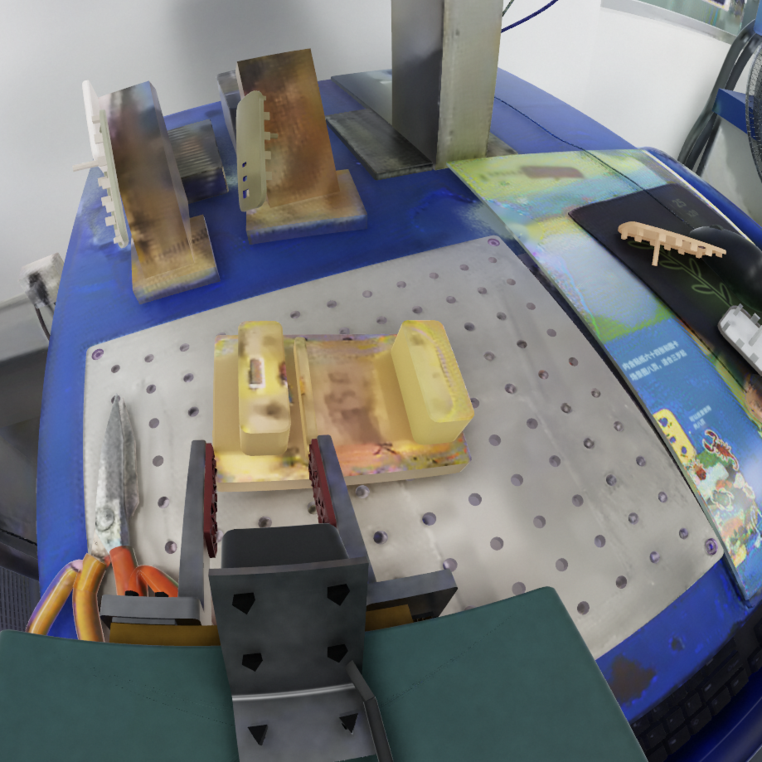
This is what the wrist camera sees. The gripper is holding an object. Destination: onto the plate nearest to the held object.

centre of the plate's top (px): (374, 462)
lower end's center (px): (334, 411)
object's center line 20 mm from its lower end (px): (342, 388)
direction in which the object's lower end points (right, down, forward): [-0.16, 0.64, 0.75]
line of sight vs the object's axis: 32 deg
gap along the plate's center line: 20.6 mm
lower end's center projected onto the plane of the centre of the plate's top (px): (337, 431)
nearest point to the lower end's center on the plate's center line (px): (375, 444)
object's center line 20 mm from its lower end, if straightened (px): (331, 388)

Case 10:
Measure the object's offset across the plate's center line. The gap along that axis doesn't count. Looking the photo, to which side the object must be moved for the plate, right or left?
Right

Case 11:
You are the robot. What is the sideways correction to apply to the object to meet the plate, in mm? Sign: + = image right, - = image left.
+17.5 mm

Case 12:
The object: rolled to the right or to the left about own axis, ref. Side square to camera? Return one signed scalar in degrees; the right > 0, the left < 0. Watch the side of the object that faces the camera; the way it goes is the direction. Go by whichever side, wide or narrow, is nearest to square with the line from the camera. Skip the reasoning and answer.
23

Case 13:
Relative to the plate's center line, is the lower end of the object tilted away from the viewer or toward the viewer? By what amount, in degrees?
0 deg

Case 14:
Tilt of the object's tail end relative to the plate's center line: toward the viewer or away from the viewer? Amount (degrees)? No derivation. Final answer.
0 deg

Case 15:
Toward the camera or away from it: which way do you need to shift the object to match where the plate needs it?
Toward

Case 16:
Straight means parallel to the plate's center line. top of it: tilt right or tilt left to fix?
left

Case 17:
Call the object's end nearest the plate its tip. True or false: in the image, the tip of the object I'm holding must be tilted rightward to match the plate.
True

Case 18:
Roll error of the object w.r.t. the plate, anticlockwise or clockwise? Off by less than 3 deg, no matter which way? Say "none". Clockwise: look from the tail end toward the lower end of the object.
clockwise

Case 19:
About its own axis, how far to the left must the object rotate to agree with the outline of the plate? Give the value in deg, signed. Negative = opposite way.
-10
